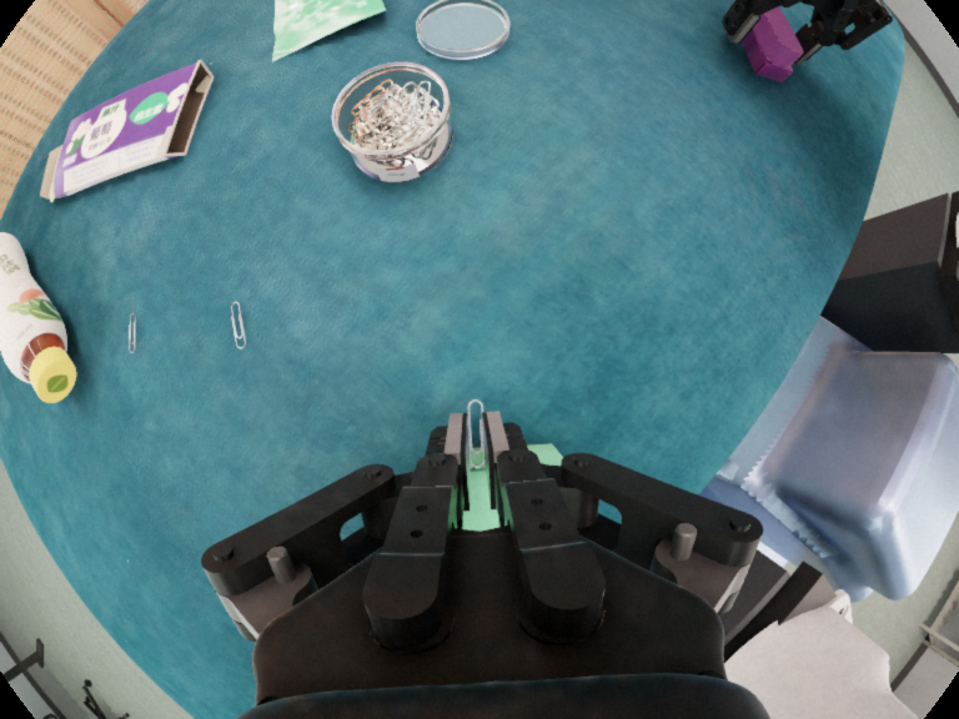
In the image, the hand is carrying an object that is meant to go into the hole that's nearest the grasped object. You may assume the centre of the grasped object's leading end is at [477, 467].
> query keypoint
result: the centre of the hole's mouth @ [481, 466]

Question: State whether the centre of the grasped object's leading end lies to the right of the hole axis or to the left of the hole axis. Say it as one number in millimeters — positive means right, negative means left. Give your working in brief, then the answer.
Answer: Leading end at [477, 467], hole at [481, 466]
Gap along the axis ≈ 1.9 mm
Pushed straight in, it lands at [478, 472]
Its miss has a component of 4.0 px left
Scale that way ≈ 2.4 px/mm
Offset = 4.0 / 2.4 = 1.7 mm
Answer: -1.7
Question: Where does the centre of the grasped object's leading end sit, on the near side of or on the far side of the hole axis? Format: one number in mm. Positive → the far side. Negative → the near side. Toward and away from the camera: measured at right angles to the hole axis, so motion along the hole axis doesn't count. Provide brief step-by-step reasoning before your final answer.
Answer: Leading end at [477, 467], hole at [481, 466]
Gap along the axis ≈ 1.9 mm
Pushed straight in, it lands at [478, 472]
Its miss has a component of 5.9 px to the near side
Scale that way ≈ 0.69 px/mm
Offset = 5.9 / 0.69 = 8.6 mm
Answer: -8.6
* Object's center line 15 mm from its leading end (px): [475, 431]
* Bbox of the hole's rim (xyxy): [467, 463, 496, 468]
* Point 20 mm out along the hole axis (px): [479, 420]
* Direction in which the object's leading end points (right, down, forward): [0.06, 1.00, -0.05]
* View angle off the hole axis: 73 degrees
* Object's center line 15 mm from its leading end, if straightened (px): [476, 432]
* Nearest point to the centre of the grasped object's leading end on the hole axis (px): [481, 462]
